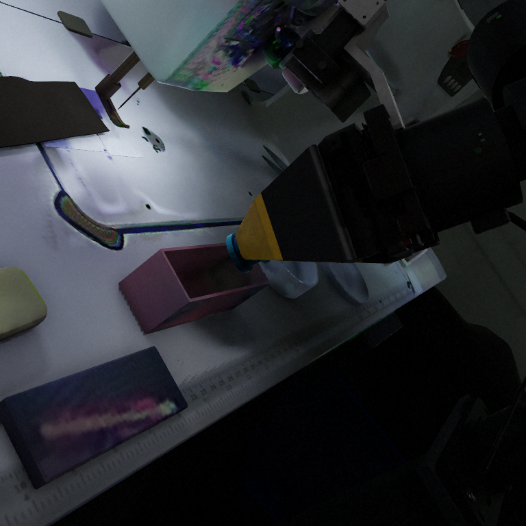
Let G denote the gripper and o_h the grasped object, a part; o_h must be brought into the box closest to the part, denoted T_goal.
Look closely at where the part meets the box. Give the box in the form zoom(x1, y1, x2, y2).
zoom(50, 160, 270, 380)
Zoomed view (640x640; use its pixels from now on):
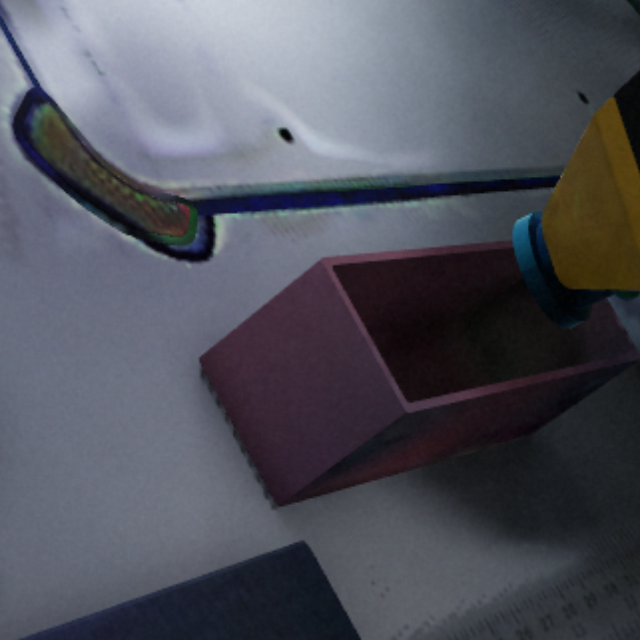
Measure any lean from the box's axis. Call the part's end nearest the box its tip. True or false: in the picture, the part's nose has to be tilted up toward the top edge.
False
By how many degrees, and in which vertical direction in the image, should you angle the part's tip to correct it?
11° down
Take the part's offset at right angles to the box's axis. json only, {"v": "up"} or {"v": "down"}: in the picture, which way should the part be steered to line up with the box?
{"v": "down"}
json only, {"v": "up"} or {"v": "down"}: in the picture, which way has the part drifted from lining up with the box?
{"v": "up"}
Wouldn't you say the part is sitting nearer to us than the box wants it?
Yes
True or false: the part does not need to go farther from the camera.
False
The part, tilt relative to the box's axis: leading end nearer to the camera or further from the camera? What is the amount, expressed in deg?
Nearer, 5°
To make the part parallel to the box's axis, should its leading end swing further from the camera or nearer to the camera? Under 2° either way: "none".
Further
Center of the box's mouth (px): (498, 313)
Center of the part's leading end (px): (545, 273)
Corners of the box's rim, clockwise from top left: (329, 264), (569, 241), (635, 352), (407, 404)
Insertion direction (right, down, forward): [-0.73, 0.53, 0.42]
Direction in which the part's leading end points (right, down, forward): [-0.86, 0.40, 0.33]
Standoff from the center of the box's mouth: 14.9 mm
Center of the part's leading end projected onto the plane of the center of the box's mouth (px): (492, 313)
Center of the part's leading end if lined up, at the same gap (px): (551, 273)
